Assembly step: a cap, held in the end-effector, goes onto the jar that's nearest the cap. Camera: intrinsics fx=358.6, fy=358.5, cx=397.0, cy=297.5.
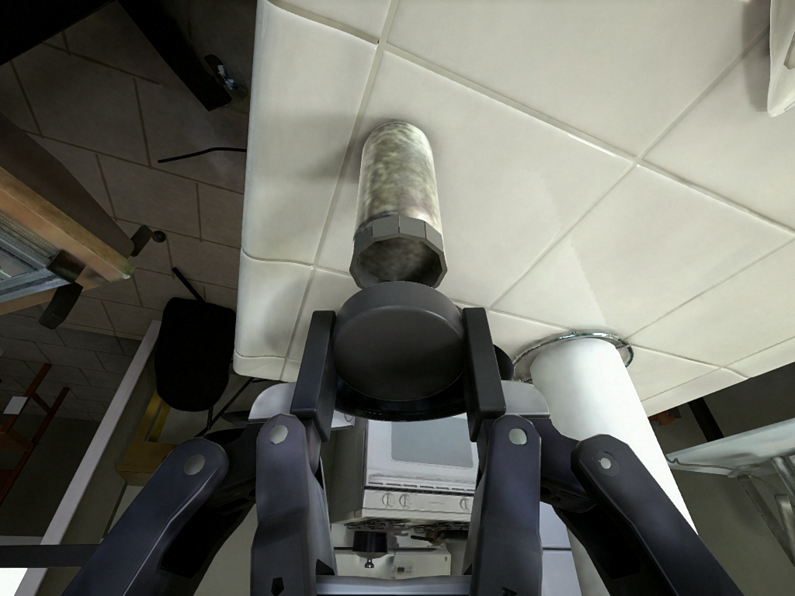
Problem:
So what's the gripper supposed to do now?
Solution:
Tilt the cap's tail end 13.5° away from the camera, pivoting on its leading end. Then guide it straight on.
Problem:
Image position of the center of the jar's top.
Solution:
[398, 270]
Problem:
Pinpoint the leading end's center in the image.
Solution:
[399, 332]
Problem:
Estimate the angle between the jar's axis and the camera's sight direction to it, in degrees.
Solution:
47.6°
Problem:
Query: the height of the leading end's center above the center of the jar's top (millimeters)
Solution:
29 mm
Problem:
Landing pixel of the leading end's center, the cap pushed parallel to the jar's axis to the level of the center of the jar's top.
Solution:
[398, 271]
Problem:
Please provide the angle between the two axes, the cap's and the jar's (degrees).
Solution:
13.5°
